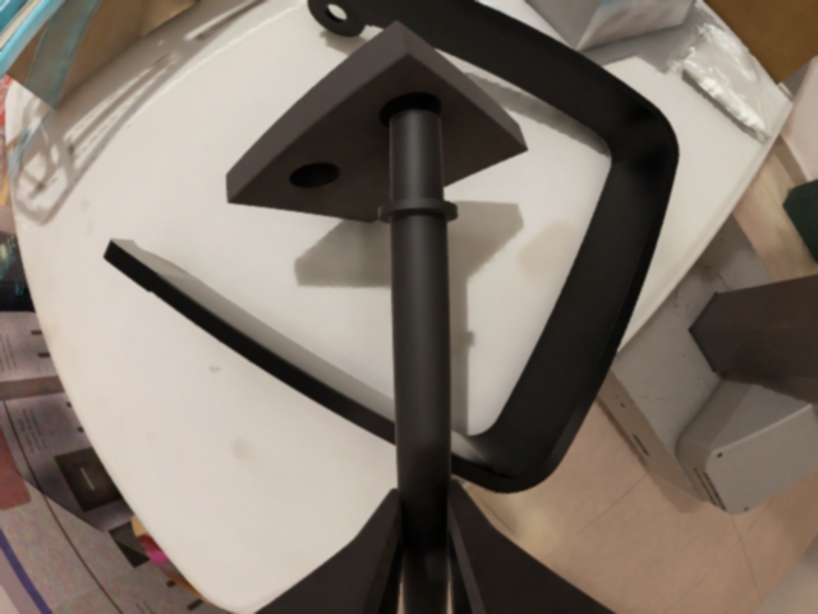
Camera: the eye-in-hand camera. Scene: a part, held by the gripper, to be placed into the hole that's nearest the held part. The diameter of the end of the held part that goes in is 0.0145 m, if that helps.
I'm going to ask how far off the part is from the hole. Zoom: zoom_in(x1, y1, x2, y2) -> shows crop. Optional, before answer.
zoom_in(300, 80, 540, 320)
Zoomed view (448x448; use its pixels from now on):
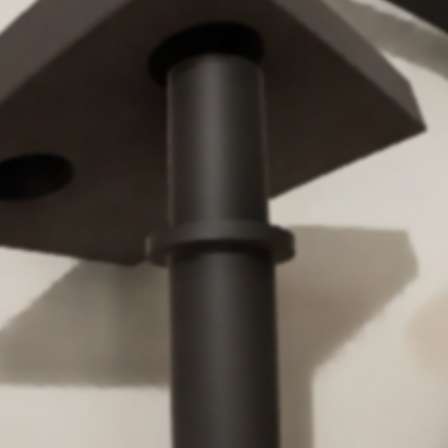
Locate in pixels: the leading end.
(215, 76)
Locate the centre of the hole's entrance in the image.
(206, 58)
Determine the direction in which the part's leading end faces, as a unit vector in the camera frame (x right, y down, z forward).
[-0.03, -1.00, -0.01]
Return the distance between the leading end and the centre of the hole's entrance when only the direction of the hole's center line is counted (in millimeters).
4.2
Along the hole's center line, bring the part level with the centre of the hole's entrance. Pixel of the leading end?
(209, 55)
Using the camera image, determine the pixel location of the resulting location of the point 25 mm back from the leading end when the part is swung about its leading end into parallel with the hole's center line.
(252, 218)
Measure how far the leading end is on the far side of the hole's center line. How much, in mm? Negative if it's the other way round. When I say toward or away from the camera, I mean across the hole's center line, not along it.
-0.8
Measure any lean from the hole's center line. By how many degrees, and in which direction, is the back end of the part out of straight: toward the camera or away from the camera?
4°, away from the camera
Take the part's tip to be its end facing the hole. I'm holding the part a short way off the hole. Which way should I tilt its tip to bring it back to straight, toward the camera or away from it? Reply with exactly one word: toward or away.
away
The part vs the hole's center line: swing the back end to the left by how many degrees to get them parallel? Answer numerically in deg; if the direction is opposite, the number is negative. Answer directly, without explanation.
-11
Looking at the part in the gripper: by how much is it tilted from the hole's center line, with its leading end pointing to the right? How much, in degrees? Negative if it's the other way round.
11
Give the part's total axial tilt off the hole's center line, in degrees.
12
